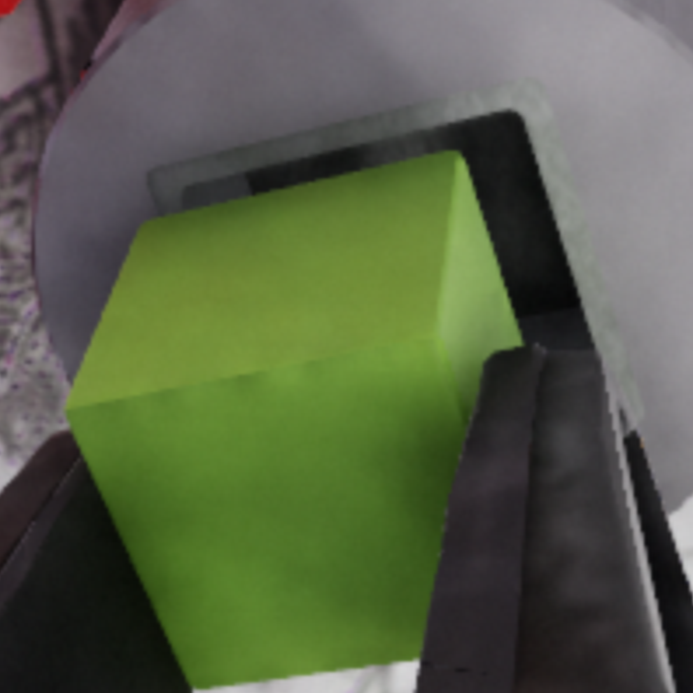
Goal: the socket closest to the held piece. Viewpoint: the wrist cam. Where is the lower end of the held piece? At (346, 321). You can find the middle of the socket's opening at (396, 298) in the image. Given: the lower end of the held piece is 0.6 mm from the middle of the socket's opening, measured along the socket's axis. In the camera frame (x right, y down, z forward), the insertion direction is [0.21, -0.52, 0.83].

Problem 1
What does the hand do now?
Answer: Move the held piece 3 mm to the right and 3 mm toward the viewer. Then guide it straight in.

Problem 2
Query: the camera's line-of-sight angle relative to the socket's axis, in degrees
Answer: 33°

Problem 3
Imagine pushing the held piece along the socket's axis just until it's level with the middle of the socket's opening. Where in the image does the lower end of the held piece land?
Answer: (347, 317)

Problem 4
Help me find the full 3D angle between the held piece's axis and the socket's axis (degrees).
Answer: 1°
